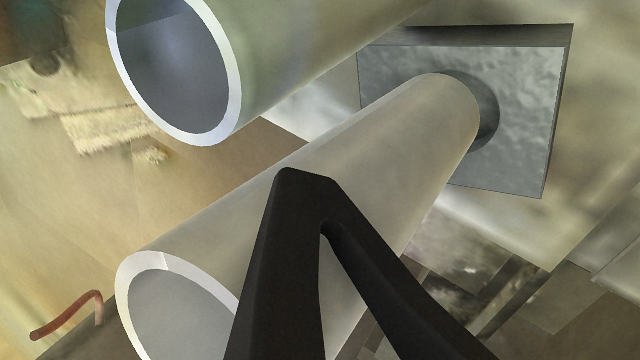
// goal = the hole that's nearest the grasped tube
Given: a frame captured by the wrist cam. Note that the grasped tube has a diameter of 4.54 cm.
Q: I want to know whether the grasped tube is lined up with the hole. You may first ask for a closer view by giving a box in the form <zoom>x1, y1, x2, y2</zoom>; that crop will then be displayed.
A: <zoom>250, 0, 570, 320</zoom>
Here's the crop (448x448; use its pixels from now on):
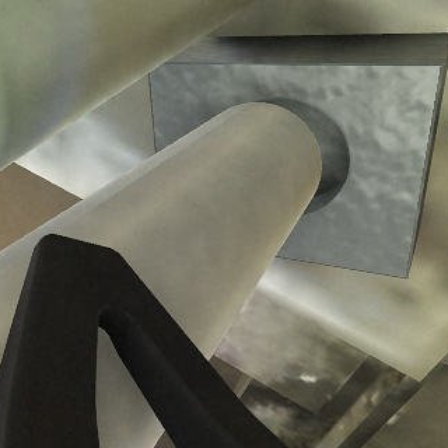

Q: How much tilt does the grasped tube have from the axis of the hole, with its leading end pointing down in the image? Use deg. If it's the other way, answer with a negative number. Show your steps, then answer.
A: Leading end at (255, 166)
50 mm back along its center line: (208, 212)
If it were straight, that would be at (203, 233)
The difference has a component of 20.0 px up in the image
At about 2.85 px/mm, that's 20.0 / 2.85 = 7.0 mm
Its tail end leans asin(7.0 / 50) = 8° that way, so its leading end points down in the image
Final answer: +8

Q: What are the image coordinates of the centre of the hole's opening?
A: (281, 159)

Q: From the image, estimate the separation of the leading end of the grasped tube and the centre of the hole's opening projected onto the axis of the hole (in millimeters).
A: 6.6 mm

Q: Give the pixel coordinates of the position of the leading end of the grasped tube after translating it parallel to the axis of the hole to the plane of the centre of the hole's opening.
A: (260, 159)

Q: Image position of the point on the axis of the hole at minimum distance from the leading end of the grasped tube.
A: (276, 167)
